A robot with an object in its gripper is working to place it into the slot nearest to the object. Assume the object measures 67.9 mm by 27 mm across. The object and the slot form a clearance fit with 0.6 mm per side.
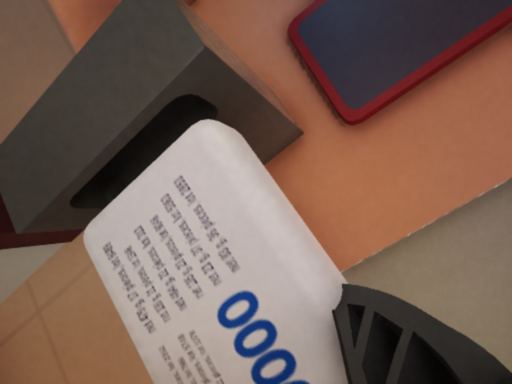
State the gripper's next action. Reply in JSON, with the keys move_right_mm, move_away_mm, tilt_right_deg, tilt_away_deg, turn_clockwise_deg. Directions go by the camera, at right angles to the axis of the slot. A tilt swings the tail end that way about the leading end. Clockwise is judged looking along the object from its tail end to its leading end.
{"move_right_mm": -0.1, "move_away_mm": 7.9, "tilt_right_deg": -2, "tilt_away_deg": -1, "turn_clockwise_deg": 0}
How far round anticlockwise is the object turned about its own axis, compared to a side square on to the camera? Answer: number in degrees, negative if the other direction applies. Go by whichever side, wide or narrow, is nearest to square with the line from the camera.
31
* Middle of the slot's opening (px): [144, 158]
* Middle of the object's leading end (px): [154, 176]
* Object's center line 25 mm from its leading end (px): [189, 233]
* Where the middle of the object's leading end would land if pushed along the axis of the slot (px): [139, 149]
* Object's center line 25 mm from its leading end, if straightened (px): [187, 234]
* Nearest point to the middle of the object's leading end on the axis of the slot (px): [159, 184]
